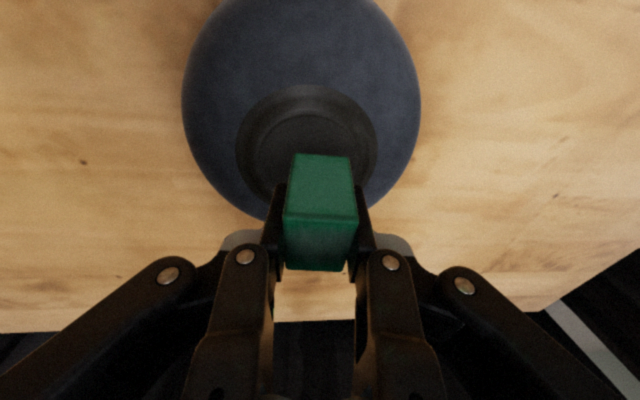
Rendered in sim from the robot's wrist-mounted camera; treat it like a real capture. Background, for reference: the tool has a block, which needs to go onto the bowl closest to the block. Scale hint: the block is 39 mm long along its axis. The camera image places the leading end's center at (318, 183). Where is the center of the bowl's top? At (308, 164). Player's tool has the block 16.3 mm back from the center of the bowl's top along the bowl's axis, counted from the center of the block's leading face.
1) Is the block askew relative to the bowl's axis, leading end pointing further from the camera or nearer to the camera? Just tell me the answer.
nearer

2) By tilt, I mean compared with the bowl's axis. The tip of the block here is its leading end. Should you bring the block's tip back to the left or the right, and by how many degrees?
The left, 5°

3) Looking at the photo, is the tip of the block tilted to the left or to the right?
To the right.

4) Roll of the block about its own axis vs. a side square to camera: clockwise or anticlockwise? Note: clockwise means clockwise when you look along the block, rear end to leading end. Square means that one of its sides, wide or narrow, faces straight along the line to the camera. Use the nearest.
clockwise

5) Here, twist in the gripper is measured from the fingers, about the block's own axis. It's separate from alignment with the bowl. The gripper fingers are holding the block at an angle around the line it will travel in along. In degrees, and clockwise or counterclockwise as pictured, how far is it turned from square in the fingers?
2 degrees, clockwise

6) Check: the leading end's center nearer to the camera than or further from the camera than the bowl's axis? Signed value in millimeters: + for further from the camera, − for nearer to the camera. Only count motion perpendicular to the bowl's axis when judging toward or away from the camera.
+2
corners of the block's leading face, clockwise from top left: (293, 150), (349, 155), (338, 209), (293, 206)
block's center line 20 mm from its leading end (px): (317, 212)
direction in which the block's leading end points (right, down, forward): [0.01, -0.70, 0.71]
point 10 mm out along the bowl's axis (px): (309, 174)
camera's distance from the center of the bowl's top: 12.3 cm
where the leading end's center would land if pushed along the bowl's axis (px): (316, 167)
